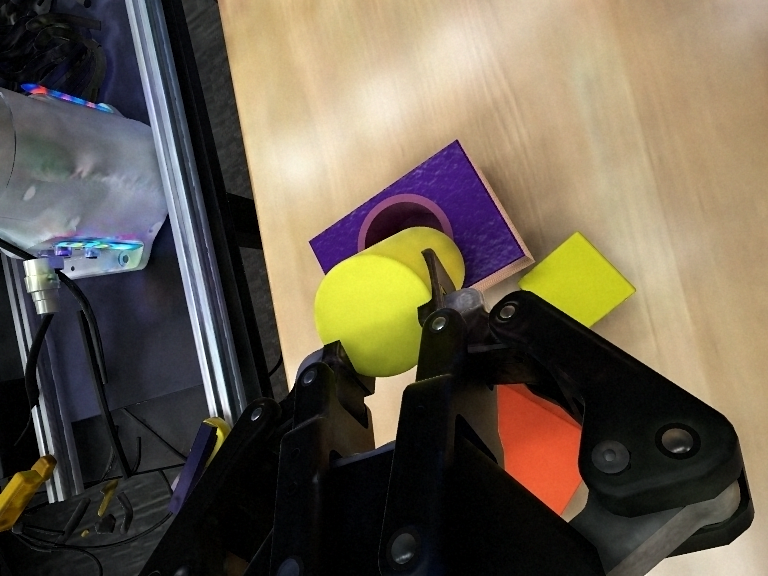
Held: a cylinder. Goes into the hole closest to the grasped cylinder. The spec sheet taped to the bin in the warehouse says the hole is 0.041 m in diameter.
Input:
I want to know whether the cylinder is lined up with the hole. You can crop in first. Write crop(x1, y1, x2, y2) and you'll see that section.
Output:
crop(270, 130, 550, 410)
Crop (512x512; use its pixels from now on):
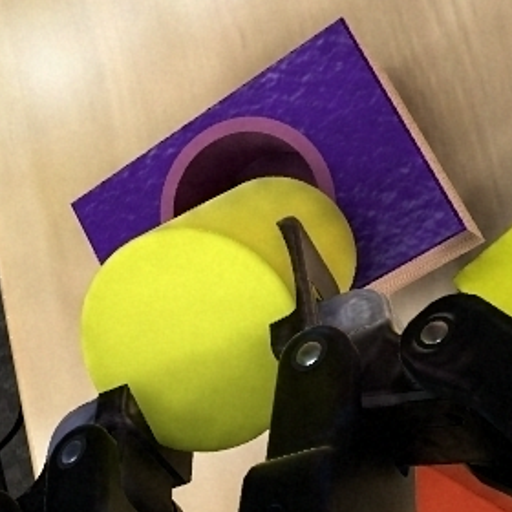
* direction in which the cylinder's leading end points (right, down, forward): [0.27, -0.23, 0.93]
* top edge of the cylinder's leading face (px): [289, 177]

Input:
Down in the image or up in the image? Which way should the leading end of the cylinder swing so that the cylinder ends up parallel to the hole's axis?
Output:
down
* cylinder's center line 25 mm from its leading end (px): [254, 277]
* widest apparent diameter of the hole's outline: 157 px
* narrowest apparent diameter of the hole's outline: 146 px
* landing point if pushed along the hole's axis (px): [284, 256]
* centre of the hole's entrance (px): [244, 209]

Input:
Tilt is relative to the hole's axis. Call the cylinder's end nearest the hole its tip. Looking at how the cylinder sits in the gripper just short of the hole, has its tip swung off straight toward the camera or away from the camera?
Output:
Its tip has swung 8.8° away from the camera.

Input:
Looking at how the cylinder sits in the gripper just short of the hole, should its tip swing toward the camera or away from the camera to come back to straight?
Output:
Its tip should swing 8.8° toward the camera.

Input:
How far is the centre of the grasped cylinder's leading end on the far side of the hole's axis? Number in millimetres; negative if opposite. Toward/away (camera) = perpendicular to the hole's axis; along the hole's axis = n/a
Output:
-13.2

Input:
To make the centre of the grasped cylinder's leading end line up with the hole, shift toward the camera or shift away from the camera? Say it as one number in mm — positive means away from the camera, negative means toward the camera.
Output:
13.2
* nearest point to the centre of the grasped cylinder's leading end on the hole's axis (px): [236, 207]
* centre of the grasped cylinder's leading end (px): [276, 255]
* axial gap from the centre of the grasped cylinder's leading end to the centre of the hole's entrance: 6.2 mm
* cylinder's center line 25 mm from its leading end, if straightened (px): [242, 251]
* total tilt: 14.9 deg
